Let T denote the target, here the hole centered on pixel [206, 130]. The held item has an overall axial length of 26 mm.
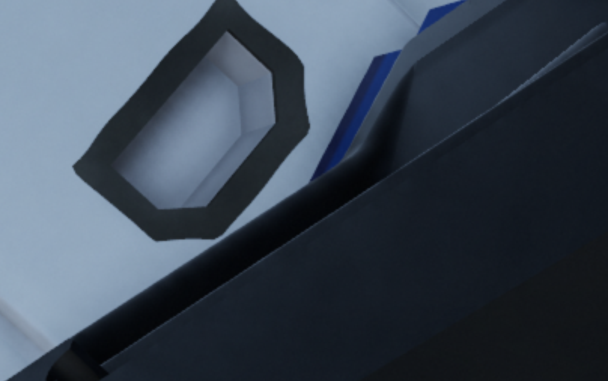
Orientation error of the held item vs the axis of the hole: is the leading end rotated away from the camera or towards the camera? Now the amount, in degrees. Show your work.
If it were straight, the held item would be seen about 23° from end-on
It's seen about 35° from end-on
Its tail end leans 35 - 23 = 12° away from the camera, so its leading end points towards the camera
Answer: towards, 12°

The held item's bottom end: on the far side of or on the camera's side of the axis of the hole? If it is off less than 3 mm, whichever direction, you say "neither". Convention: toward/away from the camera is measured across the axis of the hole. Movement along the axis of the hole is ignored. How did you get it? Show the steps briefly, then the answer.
Leading end at (368, 146), hole at (206, 130)
Gap along the axis ≈ 4.3 mm
Pushed straight in, it lands at (352, 150)
Its miss has a component of 134.0 px away from the camera
Scale that way ≈ 9.38 px/mm
Offset = 134.0 / 9.38 = 14.3 mm
Answer: far side
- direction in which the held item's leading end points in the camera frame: [-0.52, 0.16, 0.84]
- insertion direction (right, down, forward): [-0.33, 0.15, 0.93]
